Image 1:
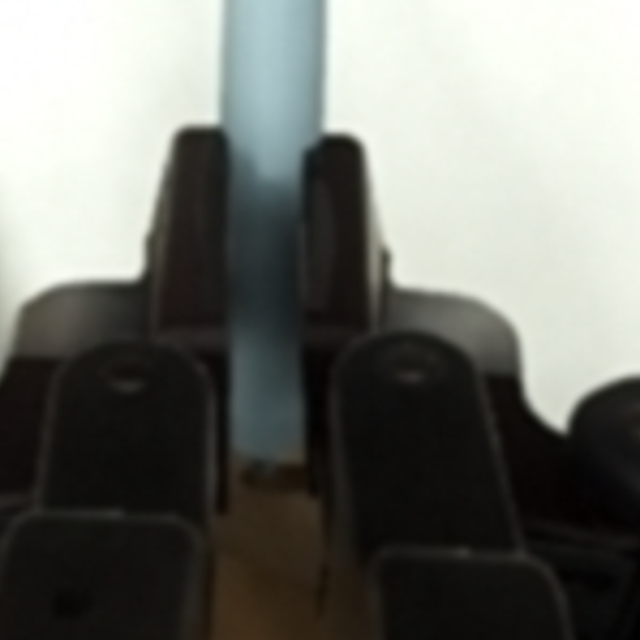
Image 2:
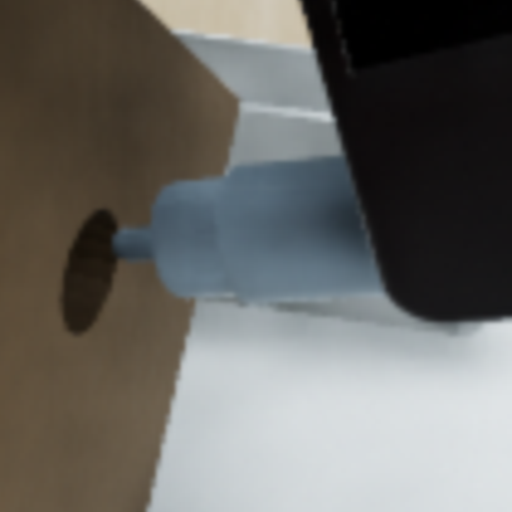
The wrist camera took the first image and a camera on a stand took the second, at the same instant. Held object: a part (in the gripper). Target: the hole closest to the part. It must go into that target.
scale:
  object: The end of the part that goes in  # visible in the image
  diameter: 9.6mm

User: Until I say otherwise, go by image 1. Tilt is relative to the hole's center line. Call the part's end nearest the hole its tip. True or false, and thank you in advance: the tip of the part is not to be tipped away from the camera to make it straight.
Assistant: True
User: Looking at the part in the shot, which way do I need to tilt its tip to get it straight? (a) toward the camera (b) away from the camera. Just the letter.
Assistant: a
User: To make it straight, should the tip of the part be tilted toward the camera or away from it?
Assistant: The tip should be tilted 20.9° toward the camera.
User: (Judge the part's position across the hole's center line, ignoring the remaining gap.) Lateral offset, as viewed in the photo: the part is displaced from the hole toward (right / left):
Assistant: Left
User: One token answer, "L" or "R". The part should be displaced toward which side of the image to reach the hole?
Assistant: R
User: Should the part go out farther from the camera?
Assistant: Yes
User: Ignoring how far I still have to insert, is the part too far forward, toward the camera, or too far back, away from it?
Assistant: It's too far forward.
